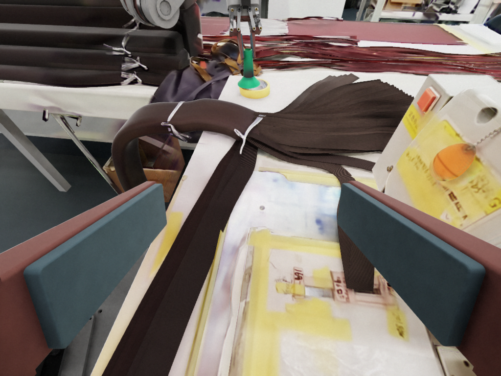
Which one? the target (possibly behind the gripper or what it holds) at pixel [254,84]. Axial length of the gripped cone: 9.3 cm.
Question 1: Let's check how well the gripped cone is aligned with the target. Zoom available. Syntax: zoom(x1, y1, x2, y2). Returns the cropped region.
zoom(220, 10, 320, 110)
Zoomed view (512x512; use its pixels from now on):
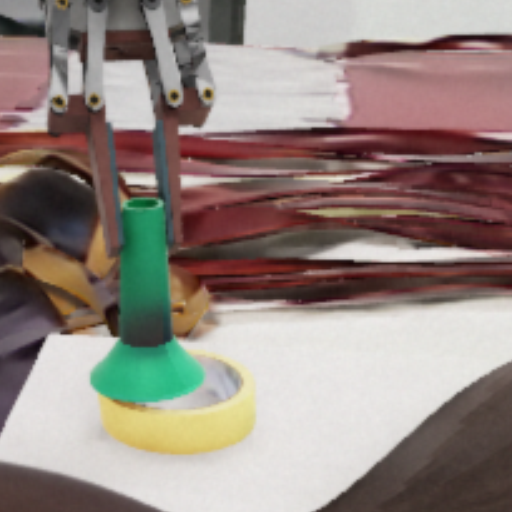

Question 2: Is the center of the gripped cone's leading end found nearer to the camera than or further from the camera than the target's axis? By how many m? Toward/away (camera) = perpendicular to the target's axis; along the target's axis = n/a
Hard to tell from this view: somewhere between 0.0140 m nearer and 0.0000 m. I'd look again from closer, or from another side.

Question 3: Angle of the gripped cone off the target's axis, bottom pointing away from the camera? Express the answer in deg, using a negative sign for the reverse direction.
-2
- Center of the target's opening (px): (175, 380)
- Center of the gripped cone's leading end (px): (147, 378)
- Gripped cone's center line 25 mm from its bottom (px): (145, 334)
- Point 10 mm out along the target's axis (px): (176, 364)
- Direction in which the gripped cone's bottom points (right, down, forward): [0.03, 0.69, 0.73]
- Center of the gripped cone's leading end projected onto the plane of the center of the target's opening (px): (147, 385)
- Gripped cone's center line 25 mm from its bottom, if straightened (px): (147, 335)
